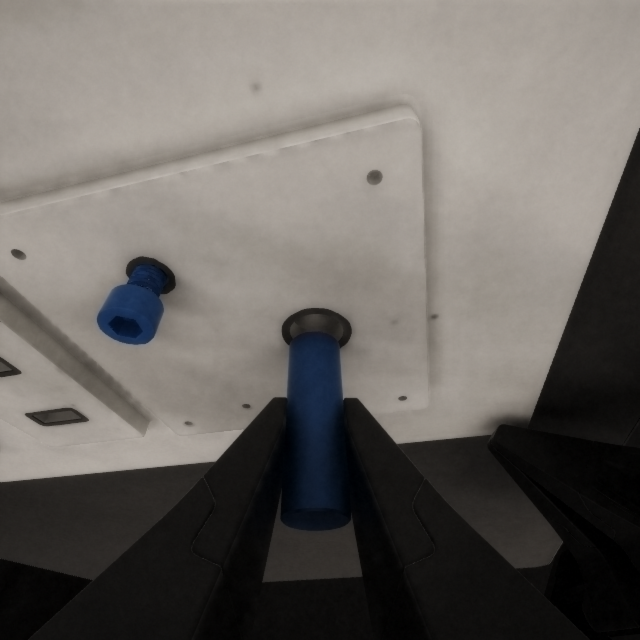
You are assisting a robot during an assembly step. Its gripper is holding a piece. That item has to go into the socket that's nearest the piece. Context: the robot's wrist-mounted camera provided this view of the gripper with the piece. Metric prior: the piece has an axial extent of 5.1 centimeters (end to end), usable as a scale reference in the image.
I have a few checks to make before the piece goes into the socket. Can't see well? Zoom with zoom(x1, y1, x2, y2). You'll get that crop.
zoom(130, 220, 490, 580)
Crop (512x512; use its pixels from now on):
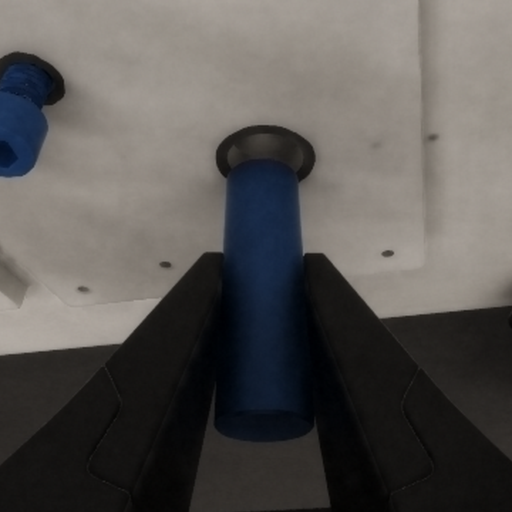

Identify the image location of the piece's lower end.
(262, 180)

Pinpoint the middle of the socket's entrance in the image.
(265, 160)

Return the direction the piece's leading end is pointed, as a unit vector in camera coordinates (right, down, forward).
[-0.01, -0.72, 0.69]

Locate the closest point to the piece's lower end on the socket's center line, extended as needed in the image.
(265, 164)

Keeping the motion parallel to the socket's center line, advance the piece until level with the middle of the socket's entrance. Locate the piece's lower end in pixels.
(262, 176)

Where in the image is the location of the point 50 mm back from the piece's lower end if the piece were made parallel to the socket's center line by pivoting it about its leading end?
(258, 425)

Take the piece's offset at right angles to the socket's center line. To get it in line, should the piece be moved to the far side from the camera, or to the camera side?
To the camera side, 5.4 mm.

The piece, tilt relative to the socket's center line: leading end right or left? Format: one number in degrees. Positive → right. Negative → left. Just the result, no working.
-1

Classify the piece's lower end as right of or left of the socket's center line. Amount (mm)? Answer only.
left, 0.6 mm
